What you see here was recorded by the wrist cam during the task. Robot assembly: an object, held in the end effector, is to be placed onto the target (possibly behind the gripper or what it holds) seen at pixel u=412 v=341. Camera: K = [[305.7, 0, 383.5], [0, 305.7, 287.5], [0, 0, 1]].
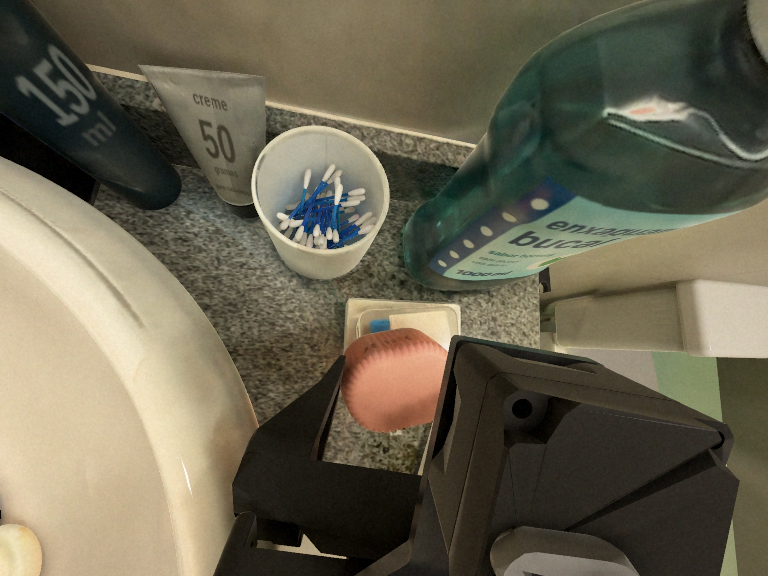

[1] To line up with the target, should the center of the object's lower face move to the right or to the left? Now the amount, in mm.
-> 23.4 mm right
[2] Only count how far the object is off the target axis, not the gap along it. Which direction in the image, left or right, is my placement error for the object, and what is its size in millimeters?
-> Left, 23.4 mm
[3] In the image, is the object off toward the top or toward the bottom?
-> Bottom
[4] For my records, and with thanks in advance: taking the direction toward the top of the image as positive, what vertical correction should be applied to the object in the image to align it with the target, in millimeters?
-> +16.5 mm
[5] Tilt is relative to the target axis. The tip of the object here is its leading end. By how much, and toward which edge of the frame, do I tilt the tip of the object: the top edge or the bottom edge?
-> 9.2° toward the bottom edge
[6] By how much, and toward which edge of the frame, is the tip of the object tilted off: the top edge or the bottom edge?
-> 9.2° toward the top edge
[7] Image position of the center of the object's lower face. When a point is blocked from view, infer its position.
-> (389, 367)
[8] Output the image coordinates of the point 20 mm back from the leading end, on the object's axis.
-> (397, 376)
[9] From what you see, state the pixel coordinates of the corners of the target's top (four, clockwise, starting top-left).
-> (360, 308), (457, 306), (462, 372), (362, 380)
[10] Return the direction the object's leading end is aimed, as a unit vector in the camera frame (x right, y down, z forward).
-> [-0.22, 0.00, 0.98]
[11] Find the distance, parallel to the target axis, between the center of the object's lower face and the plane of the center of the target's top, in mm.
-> Hard to tell from this far: probably 20 to 45 mm. A closer look would settle it.
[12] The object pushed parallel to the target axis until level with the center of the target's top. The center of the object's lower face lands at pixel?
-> (382, 364)
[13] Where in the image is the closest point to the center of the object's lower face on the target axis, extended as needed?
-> (423, 341)
